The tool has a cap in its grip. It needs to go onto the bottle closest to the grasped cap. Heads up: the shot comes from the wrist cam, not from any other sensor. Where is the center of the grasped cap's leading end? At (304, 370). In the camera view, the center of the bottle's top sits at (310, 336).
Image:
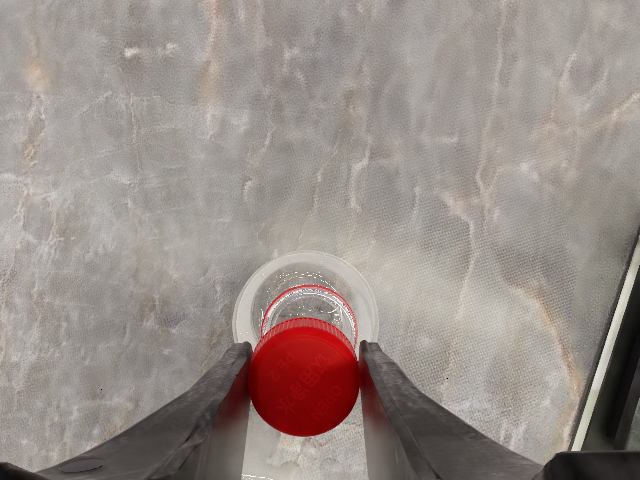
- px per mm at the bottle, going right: 3.7
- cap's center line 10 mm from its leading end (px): (304, 382)
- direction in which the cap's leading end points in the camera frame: [-0.03, -0.06, 1.00]

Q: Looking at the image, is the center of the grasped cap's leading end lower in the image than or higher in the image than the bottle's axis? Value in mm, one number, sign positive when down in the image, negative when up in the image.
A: 8.8

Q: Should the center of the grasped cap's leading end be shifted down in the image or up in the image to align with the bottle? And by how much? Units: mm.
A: up, 8.8 mm
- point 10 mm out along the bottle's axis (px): (311, 339)
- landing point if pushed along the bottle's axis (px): (304, 369)

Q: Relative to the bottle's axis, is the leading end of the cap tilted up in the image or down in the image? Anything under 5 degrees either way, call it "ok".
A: up

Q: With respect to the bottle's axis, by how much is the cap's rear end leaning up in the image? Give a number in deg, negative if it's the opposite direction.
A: -9

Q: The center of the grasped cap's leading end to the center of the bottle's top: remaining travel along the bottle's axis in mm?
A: Unclear when looking along the axis: probably 0 to 7 mm. A side view would help.
